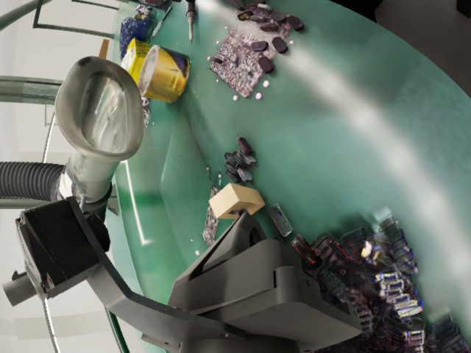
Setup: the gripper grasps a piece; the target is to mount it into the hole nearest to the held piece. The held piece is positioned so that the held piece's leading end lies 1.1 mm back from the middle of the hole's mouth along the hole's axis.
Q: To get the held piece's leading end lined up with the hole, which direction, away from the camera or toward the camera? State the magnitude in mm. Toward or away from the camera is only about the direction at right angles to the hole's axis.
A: Hard to tell from this view: somewhere between 5.0 mm toward and 6.0 mm away. I'd look again from closer, or from another side.
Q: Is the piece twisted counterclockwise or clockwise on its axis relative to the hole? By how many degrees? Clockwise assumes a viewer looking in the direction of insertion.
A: Hard to tell from this view: probably between 23° clockwise and 12° counterclockwise. I'd look again from closer, or from another side.
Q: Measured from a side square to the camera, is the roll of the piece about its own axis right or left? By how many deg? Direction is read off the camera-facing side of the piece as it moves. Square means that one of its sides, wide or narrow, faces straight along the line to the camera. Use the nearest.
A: Unclear from this view: probably between 29° left and 7° right. I'd look again from closer, or from another side.
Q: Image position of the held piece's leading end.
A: (241, 209)
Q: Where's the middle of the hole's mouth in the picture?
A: (234, 212)
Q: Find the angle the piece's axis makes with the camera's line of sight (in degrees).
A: 73
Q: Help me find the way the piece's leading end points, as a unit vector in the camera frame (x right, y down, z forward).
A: [-0.44, -0.79, 0.43]
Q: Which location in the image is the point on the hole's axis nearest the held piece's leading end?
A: (234, 213)
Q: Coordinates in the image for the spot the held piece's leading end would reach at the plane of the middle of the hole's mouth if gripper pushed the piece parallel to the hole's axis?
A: (240, 208)
